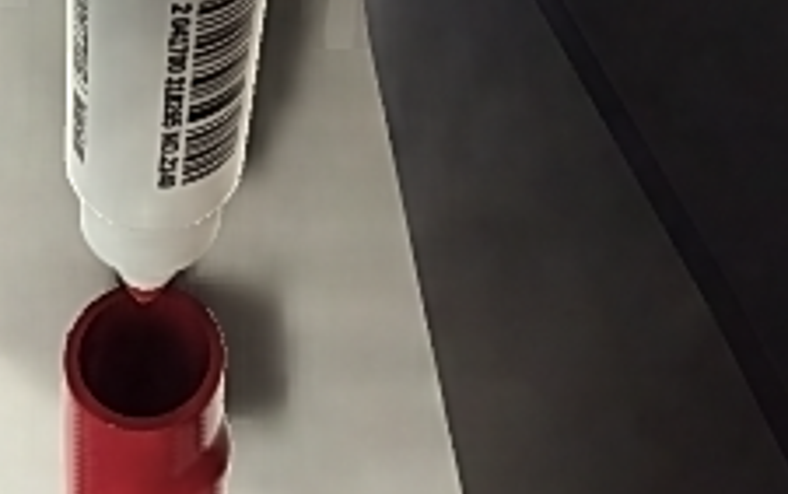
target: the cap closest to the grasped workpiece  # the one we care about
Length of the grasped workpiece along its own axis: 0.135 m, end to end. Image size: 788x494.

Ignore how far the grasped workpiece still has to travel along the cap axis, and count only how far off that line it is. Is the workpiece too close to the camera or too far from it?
Too far
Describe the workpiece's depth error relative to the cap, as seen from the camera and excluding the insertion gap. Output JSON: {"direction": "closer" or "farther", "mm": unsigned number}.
{"direction": "farther", "mm": 2}
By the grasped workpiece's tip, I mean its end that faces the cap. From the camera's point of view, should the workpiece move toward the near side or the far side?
Toward the near side.
